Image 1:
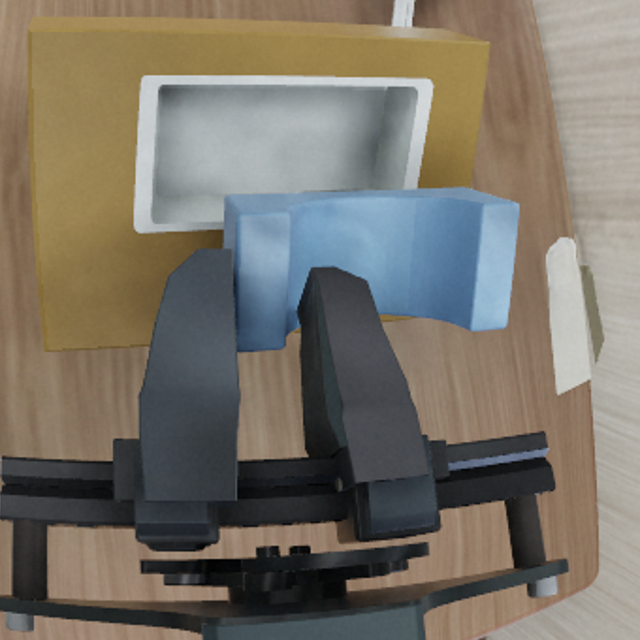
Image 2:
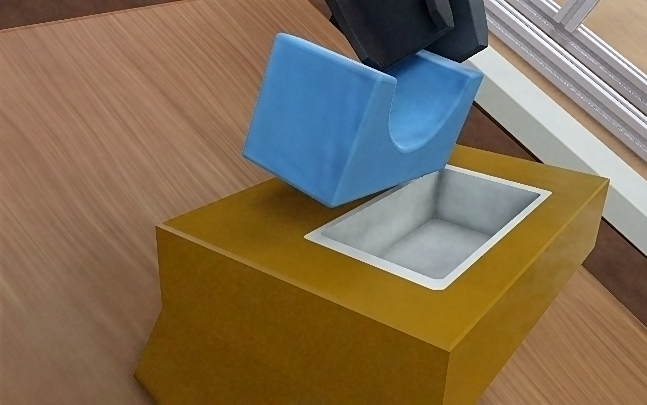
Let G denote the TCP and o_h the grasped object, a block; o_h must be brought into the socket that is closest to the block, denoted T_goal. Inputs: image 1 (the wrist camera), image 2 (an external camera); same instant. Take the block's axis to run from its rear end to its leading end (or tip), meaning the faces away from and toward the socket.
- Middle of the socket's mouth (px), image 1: (289, 153)
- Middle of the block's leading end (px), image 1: (347, 248)
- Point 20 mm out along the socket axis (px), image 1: (316, 180)
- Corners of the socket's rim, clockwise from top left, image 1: (153, 84), (419, 86), (403, 210), (151, 224)
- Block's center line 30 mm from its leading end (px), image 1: (385, 282)
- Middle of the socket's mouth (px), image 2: (440, 212)
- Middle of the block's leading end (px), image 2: (353, 164)
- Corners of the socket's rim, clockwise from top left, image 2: (315, 235), (439, 167), (543, 193), (440, 281)
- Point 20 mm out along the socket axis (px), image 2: (448, 142)
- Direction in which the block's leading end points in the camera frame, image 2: [-0.26, 0.88, 0.39]
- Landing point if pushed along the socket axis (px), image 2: (351, 206)
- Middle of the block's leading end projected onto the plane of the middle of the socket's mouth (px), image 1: (330, 228)

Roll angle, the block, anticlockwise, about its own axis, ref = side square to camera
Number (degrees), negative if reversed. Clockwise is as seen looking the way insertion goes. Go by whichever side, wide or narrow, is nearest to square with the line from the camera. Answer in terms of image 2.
-27

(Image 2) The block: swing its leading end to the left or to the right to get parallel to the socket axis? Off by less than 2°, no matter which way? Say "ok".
Right

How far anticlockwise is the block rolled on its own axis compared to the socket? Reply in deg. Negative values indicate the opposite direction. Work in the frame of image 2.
1

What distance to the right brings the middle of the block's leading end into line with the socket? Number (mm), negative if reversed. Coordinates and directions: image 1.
-11

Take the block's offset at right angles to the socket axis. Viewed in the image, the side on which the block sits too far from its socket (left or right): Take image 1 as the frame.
Right
